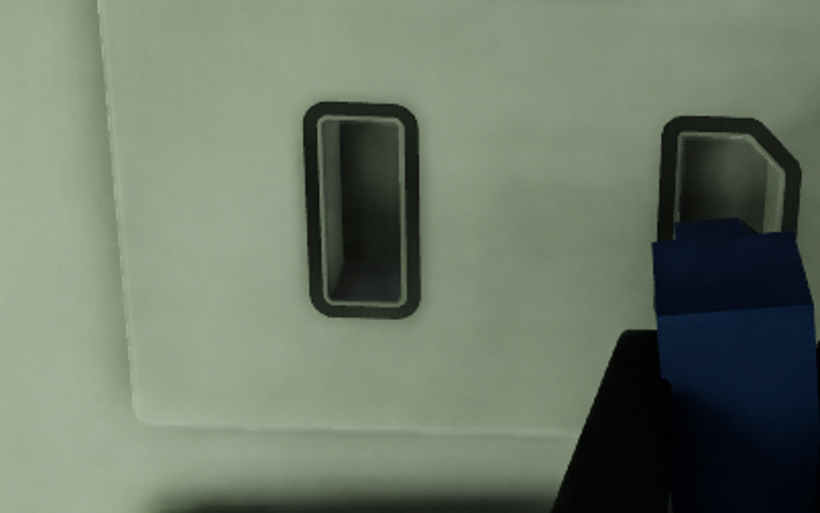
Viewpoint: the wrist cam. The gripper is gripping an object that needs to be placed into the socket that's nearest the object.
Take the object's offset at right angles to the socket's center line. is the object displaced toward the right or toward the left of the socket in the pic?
toward the left
